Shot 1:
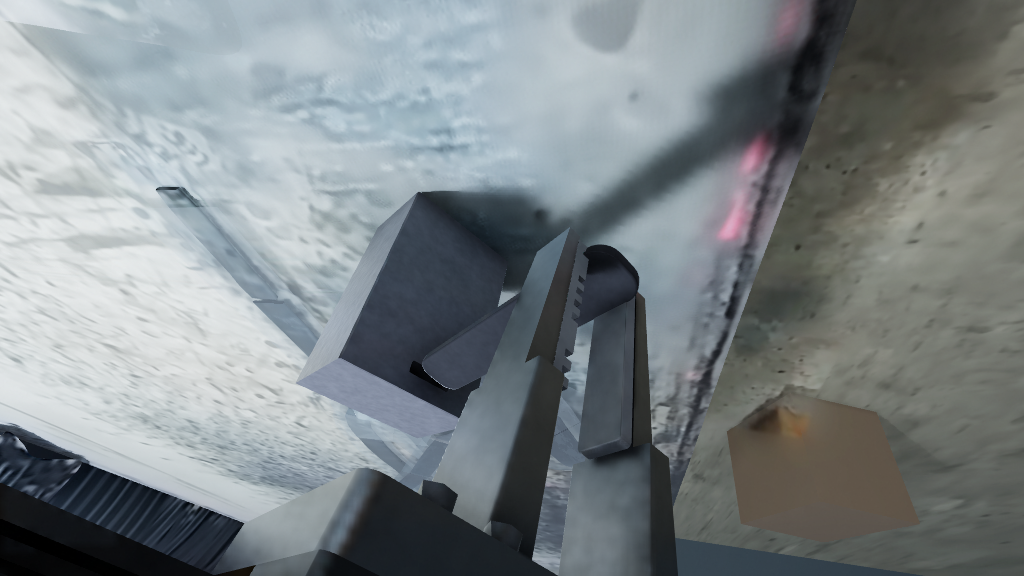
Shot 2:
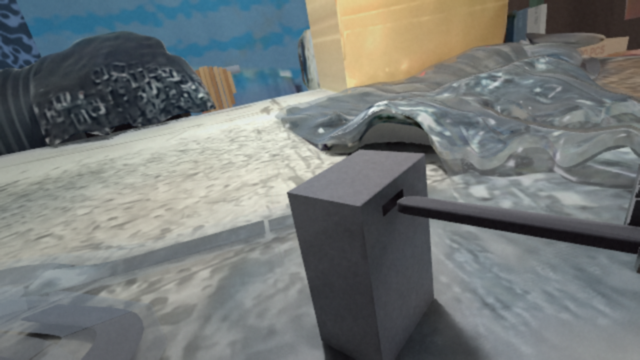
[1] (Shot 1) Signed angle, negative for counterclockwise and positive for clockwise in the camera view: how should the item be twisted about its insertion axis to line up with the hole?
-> -14.4°

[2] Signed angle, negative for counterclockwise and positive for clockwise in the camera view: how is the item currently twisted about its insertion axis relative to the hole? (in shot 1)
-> 14.4°

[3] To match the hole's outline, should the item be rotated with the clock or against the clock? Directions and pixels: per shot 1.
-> against

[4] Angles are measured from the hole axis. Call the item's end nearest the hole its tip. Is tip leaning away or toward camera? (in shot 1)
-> away

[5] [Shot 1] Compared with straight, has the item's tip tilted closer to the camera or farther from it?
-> Farther from the camera.

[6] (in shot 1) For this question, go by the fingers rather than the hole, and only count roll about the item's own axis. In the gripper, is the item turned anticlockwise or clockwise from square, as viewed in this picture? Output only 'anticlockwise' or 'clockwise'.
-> clockwise

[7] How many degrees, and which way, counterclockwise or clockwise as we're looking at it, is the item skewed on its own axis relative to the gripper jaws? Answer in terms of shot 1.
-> 4.9 degrees clockwise

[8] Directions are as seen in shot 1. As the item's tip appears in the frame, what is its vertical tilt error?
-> Tip tilted down
